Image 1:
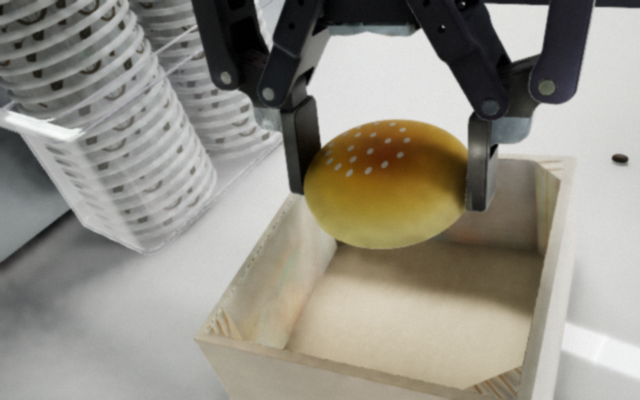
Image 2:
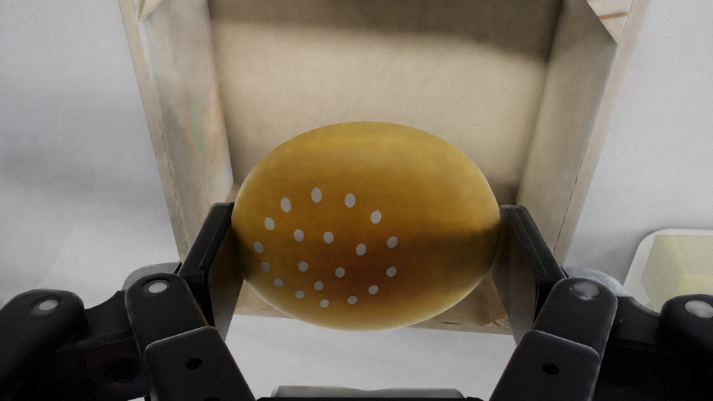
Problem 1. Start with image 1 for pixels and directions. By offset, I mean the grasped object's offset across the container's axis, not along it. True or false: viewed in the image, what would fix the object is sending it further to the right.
False
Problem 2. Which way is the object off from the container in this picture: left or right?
right
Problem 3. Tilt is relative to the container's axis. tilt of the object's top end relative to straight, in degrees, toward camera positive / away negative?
+4.4°
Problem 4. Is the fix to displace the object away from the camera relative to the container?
No
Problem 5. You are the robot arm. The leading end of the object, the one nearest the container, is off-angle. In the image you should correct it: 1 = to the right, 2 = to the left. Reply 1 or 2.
1
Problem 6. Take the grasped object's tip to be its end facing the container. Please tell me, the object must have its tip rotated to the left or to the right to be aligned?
To the right.
